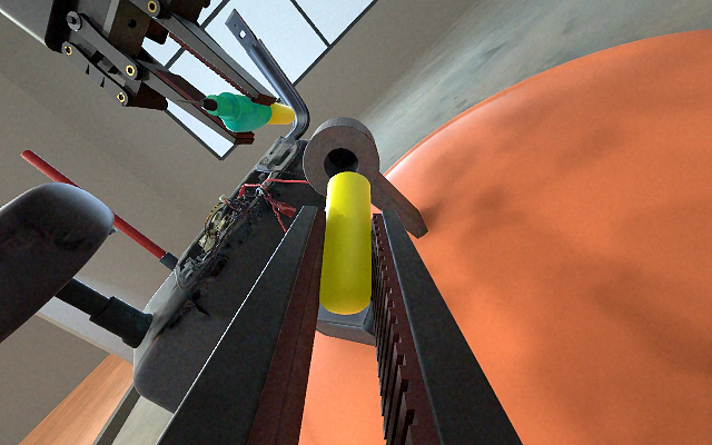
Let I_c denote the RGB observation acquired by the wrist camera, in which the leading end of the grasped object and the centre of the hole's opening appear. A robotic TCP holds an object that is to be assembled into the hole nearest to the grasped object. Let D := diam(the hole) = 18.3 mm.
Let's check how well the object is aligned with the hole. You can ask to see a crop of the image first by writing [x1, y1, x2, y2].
[190, 80, 500, 390]
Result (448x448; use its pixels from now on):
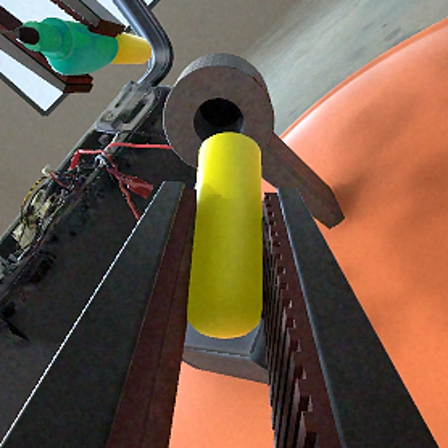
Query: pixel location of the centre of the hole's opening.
x=218, y=123
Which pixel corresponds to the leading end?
x=230, y=154
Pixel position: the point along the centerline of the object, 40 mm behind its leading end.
x=224, y=288
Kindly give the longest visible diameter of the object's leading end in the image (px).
61 px
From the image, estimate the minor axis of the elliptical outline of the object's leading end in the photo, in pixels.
44 px
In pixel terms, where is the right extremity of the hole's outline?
x=244, y=125
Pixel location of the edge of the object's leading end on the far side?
x=227, y=175
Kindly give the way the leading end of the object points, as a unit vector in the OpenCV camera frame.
[0.01, -0.78, 0.62]
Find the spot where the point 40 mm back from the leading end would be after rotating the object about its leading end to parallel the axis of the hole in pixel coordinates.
x=227, y=232
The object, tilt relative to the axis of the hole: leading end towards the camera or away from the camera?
Towards
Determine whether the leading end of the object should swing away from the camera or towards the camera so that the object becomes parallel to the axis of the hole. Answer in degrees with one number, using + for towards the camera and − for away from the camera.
-23
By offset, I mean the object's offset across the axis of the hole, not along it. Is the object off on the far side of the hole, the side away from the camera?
No
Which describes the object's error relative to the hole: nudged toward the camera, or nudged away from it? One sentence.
It's nudged toward the camera.
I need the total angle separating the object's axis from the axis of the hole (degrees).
23°
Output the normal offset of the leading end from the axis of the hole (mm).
6.2 mm
